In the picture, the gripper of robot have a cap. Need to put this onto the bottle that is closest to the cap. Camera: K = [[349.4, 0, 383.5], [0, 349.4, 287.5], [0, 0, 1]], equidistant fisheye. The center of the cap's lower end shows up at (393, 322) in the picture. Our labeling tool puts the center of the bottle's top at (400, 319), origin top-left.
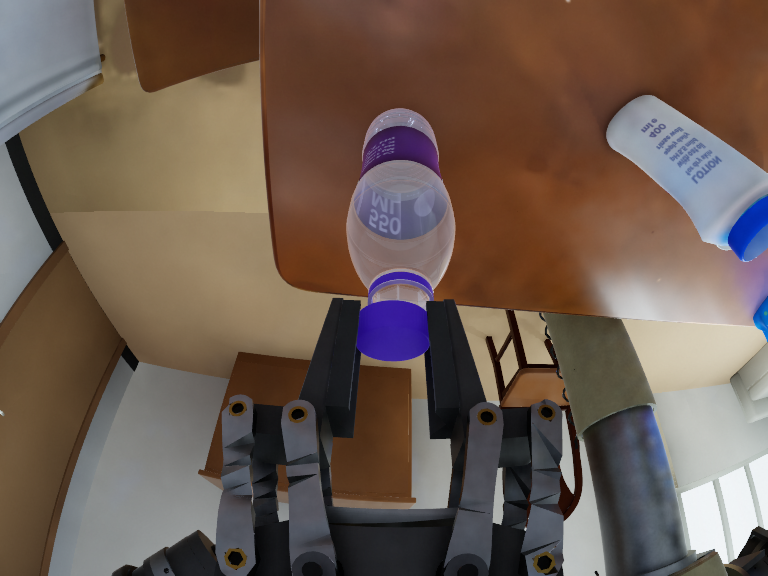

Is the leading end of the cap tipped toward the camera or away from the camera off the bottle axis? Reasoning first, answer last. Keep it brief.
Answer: If it were straight, the cap would be seen about 51° from end-on
It's seen about 57° from end-on
Its rear end leans 57 - 51 = 6° away from the camera, so its leading end points toward the camera
=> Toward
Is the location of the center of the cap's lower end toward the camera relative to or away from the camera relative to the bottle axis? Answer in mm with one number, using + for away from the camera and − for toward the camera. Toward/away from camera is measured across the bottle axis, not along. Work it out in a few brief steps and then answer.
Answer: Leading end at (393, 322), bottle at (400, 319)
Gap along the axis ≈ 4.7 mm
Pushed straight on, it lands at (393, 313)
Its miss has a component of 5.2 px toward the camera
Scale that way ≈ 1.44 px/mm
Offset = 5.2 / 1.44 = 3.6 mm
=> -3.6
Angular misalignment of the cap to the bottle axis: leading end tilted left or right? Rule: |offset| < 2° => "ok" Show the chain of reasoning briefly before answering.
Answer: Leading end at (393, 322)
10 mm back along its center line: (392, 342)
If it were straight, that would be at (392, 340)
The difference has a component of 0.3 px right
At about 2.39 px/mm, that's 0.3 / 2.39 = 0.1 mm
Its rear end leans asin(0.1 / 10) = 1° that way, so its leading end points left
=> ok
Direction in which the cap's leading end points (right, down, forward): [0.02, -0.78, 0.62]
